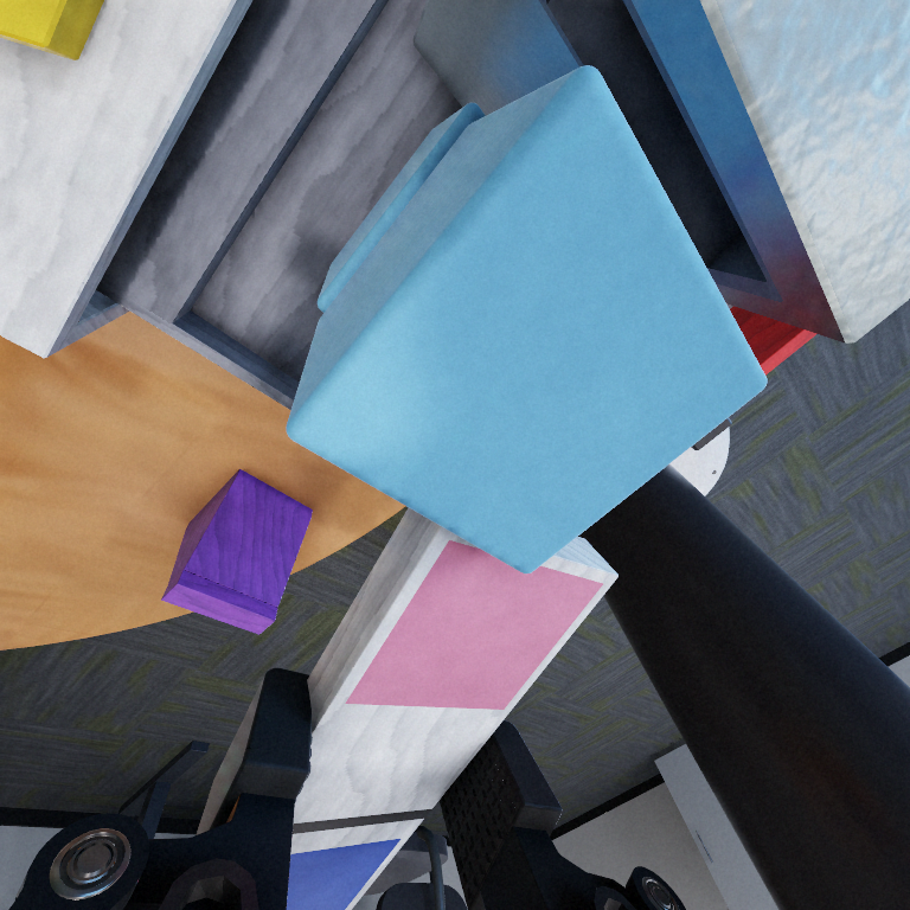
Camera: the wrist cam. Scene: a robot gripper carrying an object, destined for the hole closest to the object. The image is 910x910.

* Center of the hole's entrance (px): (667, 156)
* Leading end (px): (528, 531)
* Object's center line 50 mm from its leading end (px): (369, 759)
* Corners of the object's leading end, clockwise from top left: (422, 480), (585, 538), (620, 576), (443, 521)
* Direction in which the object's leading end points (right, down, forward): [0.50, -0.83, -0.26]
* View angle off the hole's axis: 66 degrees
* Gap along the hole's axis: 39.2 mm
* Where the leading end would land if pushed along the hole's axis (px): (785, 308)

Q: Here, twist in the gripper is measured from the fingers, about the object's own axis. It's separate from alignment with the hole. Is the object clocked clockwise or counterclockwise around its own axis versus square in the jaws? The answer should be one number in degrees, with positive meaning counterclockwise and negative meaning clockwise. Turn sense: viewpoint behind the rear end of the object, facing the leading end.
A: -10

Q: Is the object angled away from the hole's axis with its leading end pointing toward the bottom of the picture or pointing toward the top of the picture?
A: Up

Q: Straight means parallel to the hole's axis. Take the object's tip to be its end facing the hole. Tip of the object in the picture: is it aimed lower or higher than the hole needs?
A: higher

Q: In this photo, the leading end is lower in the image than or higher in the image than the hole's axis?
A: Lower

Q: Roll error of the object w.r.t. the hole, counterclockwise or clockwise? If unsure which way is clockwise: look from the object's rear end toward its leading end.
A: Clockwise

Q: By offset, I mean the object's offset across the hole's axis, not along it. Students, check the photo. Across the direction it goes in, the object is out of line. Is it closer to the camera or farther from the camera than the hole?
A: Farther

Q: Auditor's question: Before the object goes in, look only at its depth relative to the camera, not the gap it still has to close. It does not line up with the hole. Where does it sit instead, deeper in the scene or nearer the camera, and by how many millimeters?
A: Deeper in the scene, 7.2 mm
